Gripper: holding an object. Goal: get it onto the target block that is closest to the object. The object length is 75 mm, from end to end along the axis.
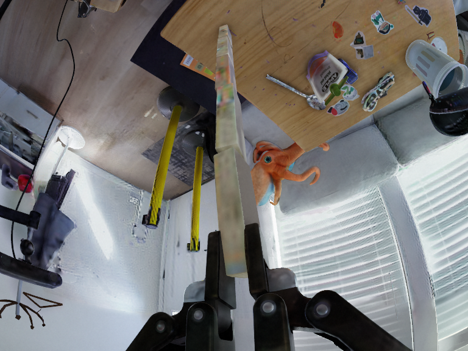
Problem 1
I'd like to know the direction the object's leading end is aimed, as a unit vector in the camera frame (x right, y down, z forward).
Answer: [-0.10, -0.82, 0.57]
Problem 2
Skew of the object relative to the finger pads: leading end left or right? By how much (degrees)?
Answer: Right, 2 deg
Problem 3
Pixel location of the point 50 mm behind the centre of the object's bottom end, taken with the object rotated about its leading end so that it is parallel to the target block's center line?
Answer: [235, 231]
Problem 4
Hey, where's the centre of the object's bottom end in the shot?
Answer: [232, 160]
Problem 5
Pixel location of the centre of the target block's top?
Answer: [232, 157]
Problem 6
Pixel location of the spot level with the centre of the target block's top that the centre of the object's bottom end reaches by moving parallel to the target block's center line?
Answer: [232, 159]
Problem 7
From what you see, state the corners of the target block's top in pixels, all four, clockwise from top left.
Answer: [214, 148], [237, 143], [247, 165], [227, 170]
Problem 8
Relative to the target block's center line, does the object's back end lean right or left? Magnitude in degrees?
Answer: Right, 3 deg
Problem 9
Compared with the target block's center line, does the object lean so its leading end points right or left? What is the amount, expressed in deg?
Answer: Left, 3 deg
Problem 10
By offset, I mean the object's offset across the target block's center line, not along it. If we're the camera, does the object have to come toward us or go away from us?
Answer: toward us
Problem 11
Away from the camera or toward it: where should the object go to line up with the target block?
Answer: Toward it
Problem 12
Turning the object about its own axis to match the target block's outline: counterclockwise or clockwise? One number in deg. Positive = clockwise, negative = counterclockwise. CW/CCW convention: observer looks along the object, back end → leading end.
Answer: 10
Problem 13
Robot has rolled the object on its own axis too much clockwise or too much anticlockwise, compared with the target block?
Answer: anticlockwise
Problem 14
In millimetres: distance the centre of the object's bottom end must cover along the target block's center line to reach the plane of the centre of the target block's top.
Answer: 0.9 mm
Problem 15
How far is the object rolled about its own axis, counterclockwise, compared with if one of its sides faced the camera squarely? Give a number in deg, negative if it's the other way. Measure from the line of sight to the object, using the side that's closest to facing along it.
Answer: 24
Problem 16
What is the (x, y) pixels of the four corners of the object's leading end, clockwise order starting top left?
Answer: [213, 155], [233, 146], [249, 166], [231, 173]
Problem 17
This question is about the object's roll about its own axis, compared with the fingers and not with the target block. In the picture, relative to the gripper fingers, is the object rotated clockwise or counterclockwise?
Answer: It's rotated counterclockwise.
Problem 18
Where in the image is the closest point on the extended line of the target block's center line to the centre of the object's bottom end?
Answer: [232, 158]
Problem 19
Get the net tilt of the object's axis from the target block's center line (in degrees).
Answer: 3 deg
